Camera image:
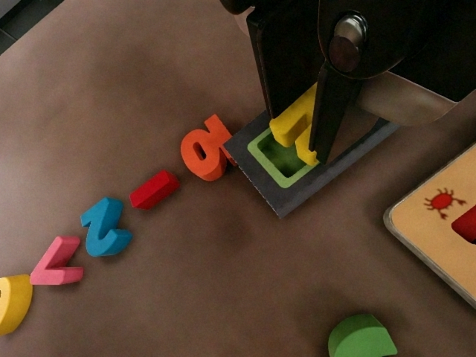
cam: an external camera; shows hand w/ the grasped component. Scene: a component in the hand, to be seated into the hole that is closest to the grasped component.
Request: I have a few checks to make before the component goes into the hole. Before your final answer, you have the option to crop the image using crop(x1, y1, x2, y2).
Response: crop(190, 0, 450, 260)
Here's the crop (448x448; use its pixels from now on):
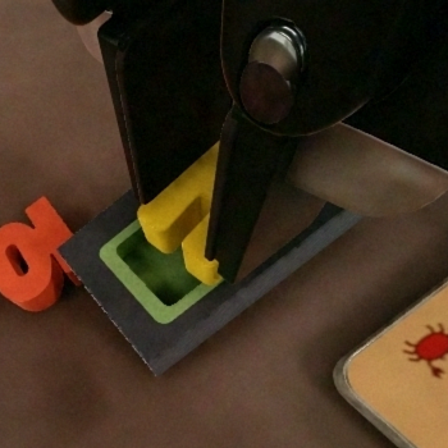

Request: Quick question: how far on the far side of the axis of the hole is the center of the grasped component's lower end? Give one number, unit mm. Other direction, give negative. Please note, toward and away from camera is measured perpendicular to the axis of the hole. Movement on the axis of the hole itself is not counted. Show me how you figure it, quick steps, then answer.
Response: Leading end at (221, 214), hole at (188, 238)
Gap along the axis ≈ 3.6 mm
Pushed straight in, it lands at (219, 222)
Its miss has a component of 16.3 px away from the camera
Scale that way ≈ 3.43 px/mm
Offset = 16.3 / 3.43 = 4.8 mm
So: 4.8

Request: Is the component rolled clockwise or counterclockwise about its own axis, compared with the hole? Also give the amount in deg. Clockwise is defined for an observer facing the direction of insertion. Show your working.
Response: Across its leading end, its midline runs from (186, 192) to (262, 238)
Matched to the hole, that would run from (189, 189) to (257, 242)
So it's rolled about 6° counterclockwise
So: Counterclockwise, 6°

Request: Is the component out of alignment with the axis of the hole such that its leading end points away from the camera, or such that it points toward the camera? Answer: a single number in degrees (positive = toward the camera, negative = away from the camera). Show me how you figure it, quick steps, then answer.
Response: Leading end at (221, 214)
10 mm back along its center line: (223, 189)
If it were straight, that would be at (227, 186)
The difference has a component of 2.9 px toward the camera
At about 3.93 px/mm, that's 2.9 / 3.93 = 0.7 mm
Its tail end leans asin(0.7 / 10) = 4° that way, so its leading end points away from the camera
So: -4

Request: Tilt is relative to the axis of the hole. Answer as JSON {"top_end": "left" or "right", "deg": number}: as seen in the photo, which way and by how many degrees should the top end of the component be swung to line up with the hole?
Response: {"top_end": "right", "deg": 4}
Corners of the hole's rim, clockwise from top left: (112, 249), (206, 174), (276, 224), (168, 309)
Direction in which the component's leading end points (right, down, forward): [0.37, 0.25, 0.89]
